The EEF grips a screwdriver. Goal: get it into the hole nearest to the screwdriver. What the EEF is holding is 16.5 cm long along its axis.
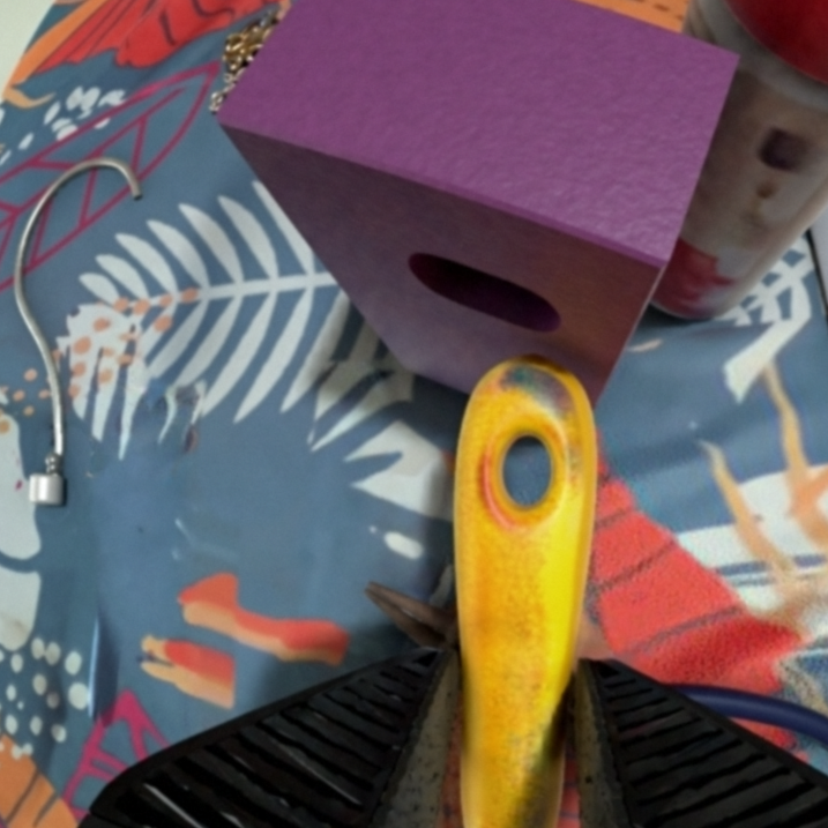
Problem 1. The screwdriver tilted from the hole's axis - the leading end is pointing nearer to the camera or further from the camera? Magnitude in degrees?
Nearer, 2°

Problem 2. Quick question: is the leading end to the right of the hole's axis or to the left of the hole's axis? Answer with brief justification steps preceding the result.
Leading end at x=533, y=353, hole at x=483, y=294
Gap along the axis ≈ 2.0 mm
Pushed straight in, it lands at x=538, y=340
Its miss has a component of 68.4 px to the right
Scale that way ≈ 7.6 px/mm
Offset = 68.4 / 7.6 = 9.0 mm
Final answer: Right

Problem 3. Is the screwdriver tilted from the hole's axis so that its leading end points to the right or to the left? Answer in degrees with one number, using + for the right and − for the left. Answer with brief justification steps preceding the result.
Leading end at x=533, y=353
50 mm back along its center line: x=514, y=707
If it were straight, that would be at x=400, y=690
The difference has a component of 114.3 px to the right
At about 7.22 px/mm, that's 114.3 / 7.22 = 15.8 mm
Its tail end leans asin(15.8 / 50) = 18° that way, so its leading end points to the left
Final answer: -18

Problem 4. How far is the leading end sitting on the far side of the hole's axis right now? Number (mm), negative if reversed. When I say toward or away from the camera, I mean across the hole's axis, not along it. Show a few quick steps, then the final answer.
Leading end at x=533, y=353, hole at x=483, y=294
Gap along the axis ≈ 2.0 mm
Pushed straight in, it lands at x=538, y=340
Its miss has a component of 21.4 px further from the camera
Scale that way ≈ 2.07 px/mm
Offset = 21.4 / 2.07 = 10.3 mm
Final answer: 10.3

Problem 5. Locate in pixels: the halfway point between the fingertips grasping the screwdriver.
x=516, y=674

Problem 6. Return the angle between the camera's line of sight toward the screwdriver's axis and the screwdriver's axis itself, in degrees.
80°

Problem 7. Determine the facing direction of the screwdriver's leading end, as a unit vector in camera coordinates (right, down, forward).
[0.05, -0.99, 0.12]
